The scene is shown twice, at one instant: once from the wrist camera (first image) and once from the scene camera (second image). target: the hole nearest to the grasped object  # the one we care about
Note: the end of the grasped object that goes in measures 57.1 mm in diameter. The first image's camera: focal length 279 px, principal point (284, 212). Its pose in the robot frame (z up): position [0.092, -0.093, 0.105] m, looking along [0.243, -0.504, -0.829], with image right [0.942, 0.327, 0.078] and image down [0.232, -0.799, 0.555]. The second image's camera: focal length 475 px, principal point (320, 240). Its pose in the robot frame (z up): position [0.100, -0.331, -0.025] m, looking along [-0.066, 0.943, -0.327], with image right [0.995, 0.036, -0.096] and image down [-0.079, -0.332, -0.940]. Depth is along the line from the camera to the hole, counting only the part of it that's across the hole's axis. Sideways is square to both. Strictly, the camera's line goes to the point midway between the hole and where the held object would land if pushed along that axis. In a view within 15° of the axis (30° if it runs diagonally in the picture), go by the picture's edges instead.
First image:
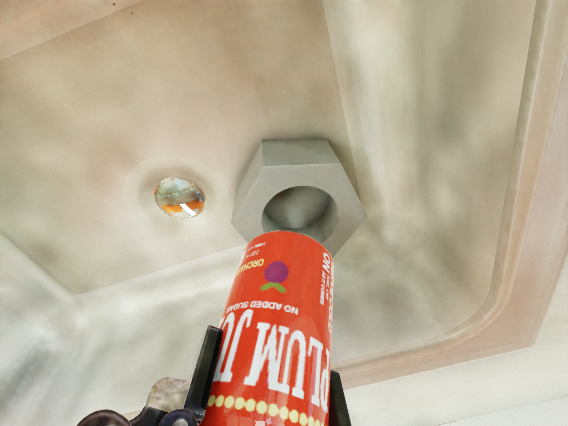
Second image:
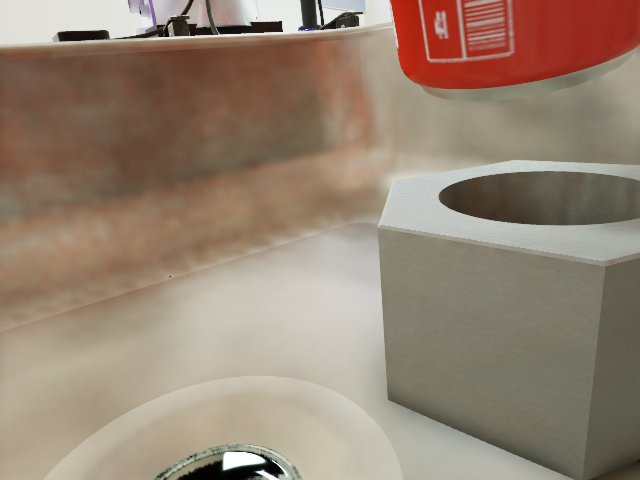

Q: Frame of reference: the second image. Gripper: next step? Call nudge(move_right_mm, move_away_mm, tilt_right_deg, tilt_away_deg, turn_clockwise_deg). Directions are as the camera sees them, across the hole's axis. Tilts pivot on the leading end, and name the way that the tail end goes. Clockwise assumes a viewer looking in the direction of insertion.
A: nudge(7.6, 9.0, 4, 16, 0)
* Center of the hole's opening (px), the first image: (300, 220)
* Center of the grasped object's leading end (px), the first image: (289, 255)
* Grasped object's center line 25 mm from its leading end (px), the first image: (283, 289)
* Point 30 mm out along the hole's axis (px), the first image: (306, 246)
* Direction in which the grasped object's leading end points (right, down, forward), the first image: [0.16, -0.68, 0.72]
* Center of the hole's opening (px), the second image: (544, 193)
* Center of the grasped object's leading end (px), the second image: (519, 64)
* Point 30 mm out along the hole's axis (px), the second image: (551, 81)
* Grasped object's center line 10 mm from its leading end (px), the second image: (517, 22)
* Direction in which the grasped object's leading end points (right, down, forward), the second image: [0.27, 0.81, 0.52]
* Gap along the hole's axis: 35 mm
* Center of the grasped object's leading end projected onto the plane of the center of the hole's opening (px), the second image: (514, 201)
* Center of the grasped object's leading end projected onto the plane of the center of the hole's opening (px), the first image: (284, 223)
